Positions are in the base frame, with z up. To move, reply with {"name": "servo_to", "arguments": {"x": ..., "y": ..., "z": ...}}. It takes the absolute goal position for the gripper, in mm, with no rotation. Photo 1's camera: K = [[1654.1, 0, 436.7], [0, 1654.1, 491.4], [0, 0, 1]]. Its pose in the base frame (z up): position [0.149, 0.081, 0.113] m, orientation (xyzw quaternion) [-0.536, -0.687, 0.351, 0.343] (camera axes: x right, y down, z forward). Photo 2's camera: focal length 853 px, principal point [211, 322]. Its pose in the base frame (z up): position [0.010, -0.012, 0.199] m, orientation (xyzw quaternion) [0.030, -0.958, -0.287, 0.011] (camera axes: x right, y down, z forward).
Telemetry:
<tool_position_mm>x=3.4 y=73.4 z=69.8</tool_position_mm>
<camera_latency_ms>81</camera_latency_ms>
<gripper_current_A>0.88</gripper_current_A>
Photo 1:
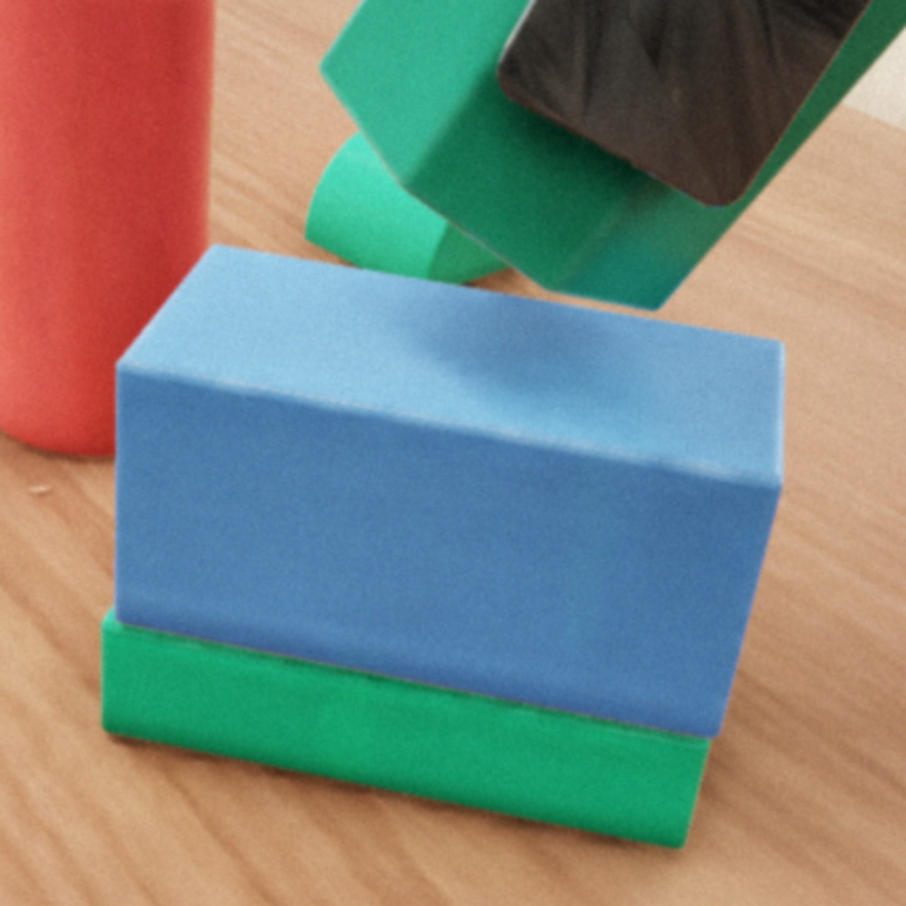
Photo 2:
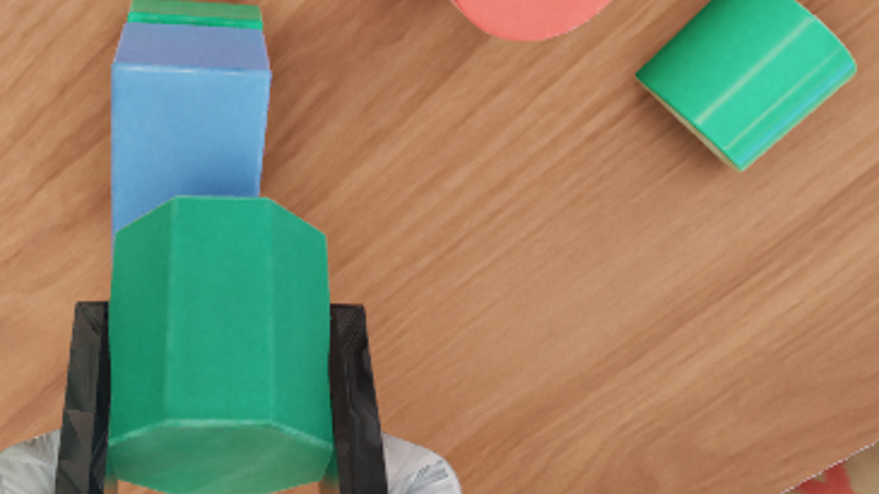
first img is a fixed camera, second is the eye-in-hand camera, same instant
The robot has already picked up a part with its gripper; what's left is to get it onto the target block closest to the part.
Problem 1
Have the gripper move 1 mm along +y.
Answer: {"name": "servo_to", "arguments": {"x": 3.4, "y": 74.4, "z": 69.8}}
